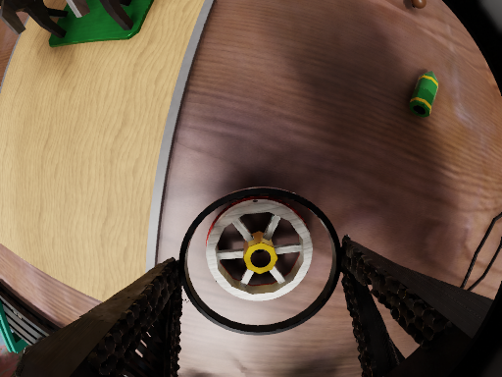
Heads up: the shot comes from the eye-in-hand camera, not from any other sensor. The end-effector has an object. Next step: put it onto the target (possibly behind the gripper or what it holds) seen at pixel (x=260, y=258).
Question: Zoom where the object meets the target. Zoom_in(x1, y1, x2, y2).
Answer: zoom_in(70, 60, 340, 330)
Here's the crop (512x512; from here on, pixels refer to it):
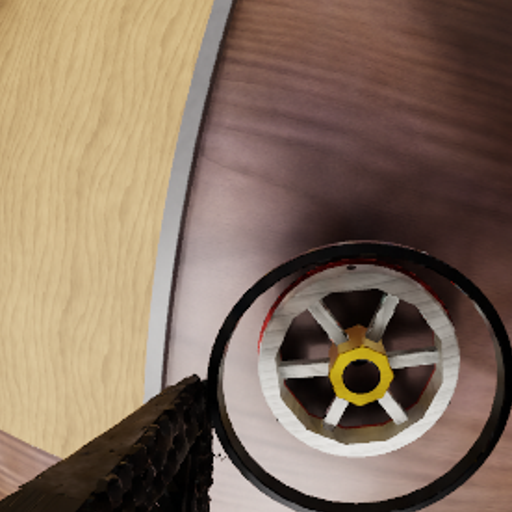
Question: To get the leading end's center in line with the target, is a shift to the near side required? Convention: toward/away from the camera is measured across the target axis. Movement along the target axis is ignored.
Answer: no
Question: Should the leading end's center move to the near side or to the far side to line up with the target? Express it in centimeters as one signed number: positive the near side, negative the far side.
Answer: -0.84
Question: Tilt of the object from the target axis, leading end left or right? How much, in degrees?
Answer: 0°
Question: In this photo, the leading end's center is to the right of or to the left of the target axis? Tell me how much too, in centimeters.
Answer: 0.05 cm left
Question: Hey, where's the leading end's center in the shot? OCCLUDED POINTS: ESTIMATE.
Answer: (362, 392)
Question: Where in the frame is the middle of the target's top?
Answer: (361, 377)
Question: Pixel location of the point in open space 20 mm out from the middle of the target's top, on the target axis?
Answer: (366, 405)
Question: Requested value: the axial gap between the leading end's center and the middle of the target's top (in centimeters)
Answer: 2.97
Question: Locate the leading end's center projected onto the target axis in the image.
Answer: (369, 422)
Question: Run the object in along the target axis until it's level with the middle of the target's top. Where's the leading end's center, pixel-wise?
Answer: (356, 352)
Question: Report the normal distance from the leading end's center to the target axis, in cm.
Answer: 0.84
